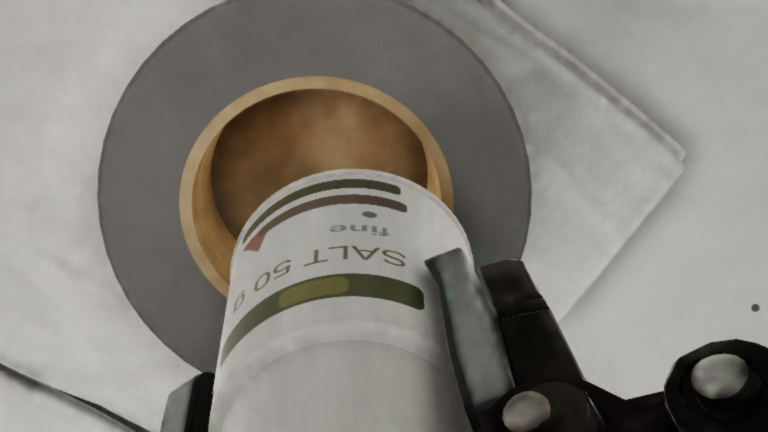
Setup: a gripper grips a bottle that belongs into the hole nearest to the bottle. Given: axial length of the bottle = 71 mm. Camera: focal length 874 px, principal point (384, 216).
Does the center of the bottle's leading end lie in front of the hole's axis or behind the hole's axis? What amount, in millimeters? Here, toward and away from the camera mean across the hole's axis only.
behind, 9 mm
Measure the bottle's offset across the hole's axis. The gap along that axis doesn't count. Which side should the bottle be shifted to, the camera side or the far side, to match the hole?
The camera side, 9 mm.
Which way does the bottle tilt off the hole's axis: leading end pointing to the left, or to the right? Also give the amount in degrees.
0°
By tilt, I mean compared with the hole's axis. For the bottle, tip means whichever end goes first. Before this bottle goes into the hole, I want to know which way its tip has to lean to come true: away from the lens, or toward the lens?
Away from the lens
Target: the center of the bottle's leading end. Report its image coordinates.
(352, 274)
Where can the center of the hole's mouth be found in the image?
(317, 207)
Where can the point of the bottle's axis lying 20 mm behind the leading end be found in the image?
(353, 328)
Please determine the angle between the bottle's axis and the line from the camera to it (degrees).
27°
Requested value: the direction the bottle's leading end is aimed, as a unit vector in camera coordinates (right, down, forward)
[-0.04, -0.40, 0.92]
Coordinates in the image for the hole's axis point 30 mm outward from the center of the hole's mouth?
(313, 249)
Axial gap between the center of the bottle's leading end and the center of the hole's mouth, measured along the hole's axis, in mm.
Hard to tell when looking along the axis: roughly 5 to 24 mm. A side view would settle it.
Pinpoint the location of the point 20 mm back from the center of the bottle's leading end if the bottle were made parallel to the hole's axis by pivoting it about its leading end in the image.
(355, 311)
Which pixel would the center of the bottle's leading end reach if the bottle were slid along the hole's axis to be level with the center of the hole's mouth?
(351, 251)
